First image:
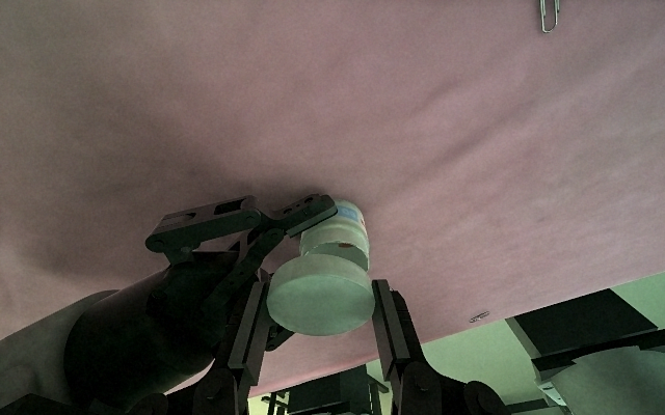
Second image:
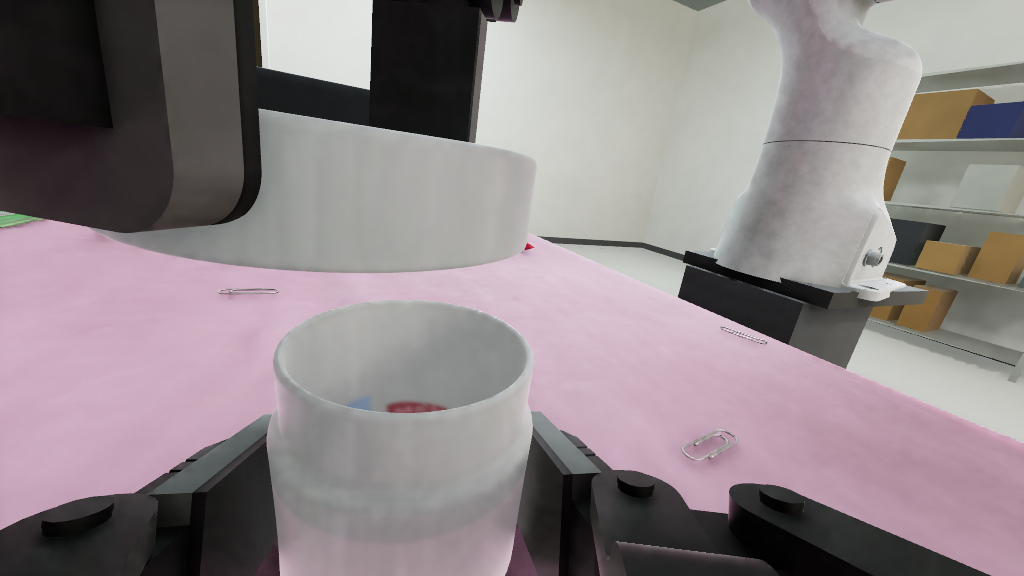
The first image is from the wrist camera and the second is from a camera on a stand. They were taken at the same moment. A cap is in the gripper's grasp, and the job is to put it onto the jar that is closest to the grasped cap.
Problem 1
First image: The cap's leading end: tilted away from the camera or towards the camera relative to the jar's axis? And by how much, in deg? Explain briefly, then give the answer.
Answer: If it were straight, the cap would be seen about 54° from end-on
It's seen about 54° from end-on
Its tail end leans 54 - 54 = 0°
Answer: 0 degrees
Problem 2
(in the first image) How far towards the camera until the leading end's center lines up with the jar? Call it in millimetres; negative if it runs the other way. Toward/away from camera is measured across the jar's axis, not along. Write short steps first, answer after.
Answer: The first image: leading end at (321,287), jar at (334,266)
The second image: leading end at (350,225), jar at (413,340)
Let g be the gap along the axis, d the offset away from the first image's camera, and s the offset to the right in the first image
s ≈ -8.0 mm
In the first image it looks 10.9 mm out along the axis: 0.75 g + 0.66 d + 0.02 s = 10.9
In the second image it looks 17.4 mm out along the axis: 0.9 g - 0.17 d + 0.41 s = 17.4
Solving: g = 21.5 mm, d = -7.7 mm
Answer: -7.7
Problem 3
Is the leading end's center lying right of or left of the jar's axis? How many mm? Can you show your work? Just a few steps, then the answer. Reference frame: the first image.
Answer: Leading end at (321,287), jar at (334,266)
Gap along the axis ≈ 21.5 mm
Pushed straight on, it lands at (322,258)
Its miss has a component of 12.4 px left
Scale that way ≈ 1.55 px/mm
Offset = 12.4 / 1.55 = 8.0 mm
Answer: Left, 8.0 mm
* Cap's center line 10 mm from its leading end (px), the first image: (320,304)
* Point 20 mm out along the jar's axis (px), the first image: (335,293)
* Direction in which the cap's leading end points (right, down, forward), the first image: [-0.02, -0.56, 0.83]
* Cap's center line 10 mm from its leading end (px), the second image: (351,156)
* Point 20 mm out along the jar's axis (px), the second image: (419,235)
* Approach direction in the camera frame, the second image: [-0.13, 0.95, 0.29]
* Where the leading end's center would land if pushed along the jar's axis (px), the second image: (349,350)
